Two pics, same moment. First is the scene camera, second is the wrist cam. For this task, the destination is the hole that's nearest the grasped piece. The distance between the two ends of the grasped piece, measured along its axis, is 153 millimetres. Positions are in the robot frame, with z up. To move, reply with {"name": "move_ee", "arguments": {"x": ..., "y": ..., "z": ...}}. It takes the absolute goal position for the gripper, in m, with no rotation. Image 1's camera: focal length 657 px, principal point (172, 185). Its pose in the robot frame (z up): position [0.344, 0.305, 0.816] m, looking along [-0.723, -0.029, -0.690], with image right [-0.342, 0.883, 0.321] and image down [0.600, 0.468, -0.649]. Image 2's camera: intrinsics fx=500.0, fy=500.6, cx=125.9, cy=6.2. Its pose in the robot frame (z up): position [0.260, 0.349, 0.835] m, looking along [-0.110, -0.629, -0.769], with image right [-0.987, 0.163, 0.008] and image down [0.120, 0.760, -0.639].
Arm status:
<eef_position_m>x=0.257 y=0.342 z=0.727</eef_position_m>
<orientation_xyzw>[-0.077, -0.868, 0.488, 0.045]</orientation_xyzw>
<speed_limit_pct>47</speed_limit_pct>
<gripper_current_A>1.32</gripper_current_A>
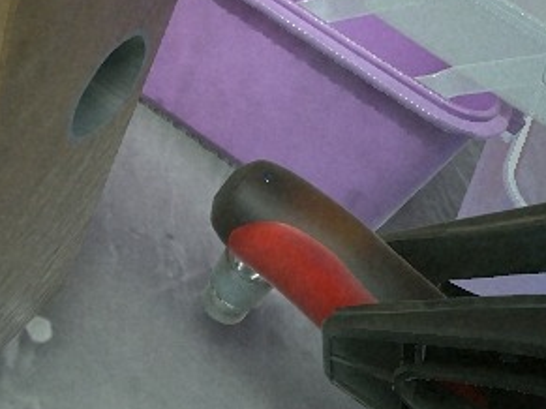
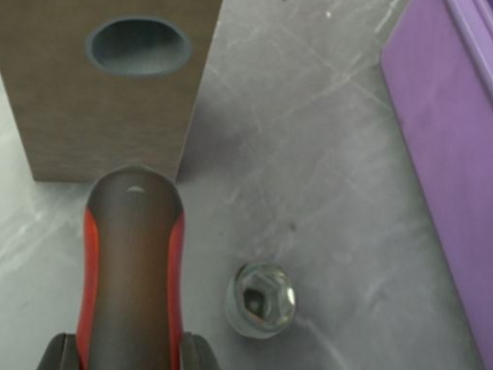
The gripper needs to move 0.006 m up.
{"name": "move_ee", "arguments": {"x": 0.257, "y": 0.342, "z": 0.733}}
